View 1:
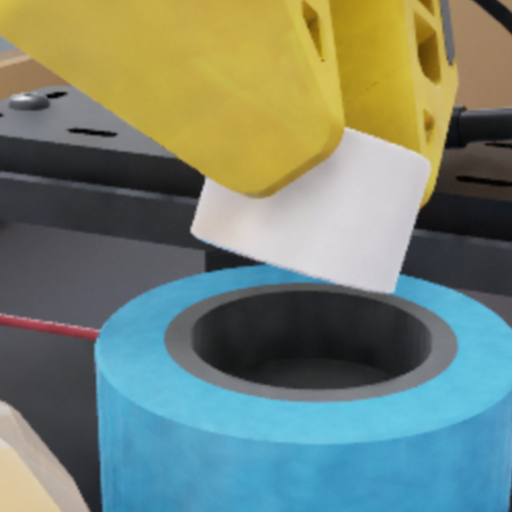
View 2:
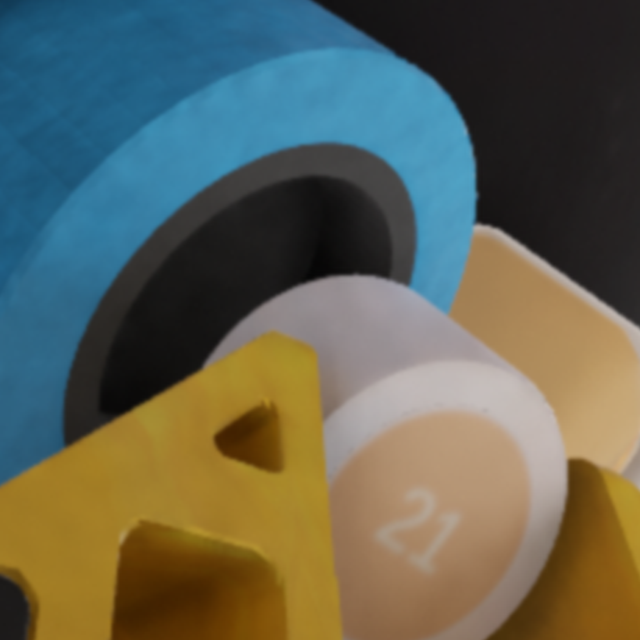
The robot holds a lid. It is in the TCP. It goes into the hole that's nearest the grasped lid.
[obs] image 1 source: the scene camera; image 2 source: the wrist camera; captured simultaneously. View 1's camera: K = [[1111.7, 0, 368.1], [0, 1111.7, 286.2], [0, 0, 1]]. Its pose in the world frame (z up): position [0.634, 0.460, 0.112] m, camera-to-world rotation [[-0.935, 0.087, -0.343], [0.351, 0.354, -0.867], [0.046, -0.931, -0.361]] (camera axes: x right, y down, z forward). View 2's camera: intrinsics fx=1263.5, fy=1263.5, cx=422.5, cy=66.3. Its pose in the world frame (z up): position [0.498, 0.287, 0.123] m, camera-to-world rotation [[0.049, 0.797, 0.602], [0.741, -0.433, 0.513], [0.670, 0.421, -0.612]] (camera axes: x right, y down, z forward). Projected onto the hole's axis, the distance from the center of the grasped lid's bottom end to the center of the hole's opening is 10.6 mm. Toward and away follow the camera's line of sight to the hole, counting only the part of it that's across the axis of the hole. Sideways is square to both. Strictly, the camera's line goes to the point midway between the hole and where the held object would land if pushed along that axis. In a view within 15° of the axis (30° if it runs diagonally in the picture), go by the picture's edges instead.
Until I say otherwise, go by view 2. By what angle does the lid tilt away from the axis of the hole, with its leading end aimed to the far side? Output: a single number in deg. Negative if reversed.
22

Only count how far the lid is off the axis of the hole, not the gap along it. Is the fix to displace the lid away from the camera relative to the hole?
No

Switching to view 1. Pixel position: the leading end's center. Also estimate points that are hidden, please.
(292, 264)

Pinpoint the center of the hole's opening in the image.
(312, 335)

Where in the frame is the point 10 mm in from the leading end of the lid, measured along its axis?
(313, 192)

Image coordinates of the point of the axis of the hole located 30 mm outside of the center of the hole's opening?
(318, 122)

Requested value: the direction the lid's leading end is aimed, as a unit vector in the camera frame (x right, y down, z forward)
[-0.29, 0.96, 0.06]

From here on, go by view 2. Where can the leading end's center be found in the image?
(326, 421)

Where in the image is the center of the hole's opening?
(257, 332)

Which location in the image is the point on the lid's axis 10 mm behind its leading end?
(374, 474)

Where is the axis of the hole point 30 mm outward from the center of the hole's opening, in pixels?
(477, 538)

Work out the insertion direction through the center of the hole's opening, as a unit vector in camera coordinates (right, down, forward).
[-0.67, -0.42, 0.61]

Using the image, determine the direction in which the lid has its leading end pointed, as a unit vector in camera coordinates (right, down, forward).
[-0.47, -0.20, 0.86]

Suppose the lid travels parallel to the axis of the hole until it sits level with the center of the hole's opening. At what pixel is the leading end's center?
(257, 356)

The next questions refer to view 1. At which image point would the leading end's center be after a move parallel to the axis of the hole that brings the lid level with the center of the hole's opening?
(290, 336)

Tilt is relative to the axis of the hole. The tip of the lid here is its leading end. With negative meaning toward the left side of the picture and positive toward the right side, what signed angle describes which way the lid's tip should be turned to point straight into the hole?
+15°
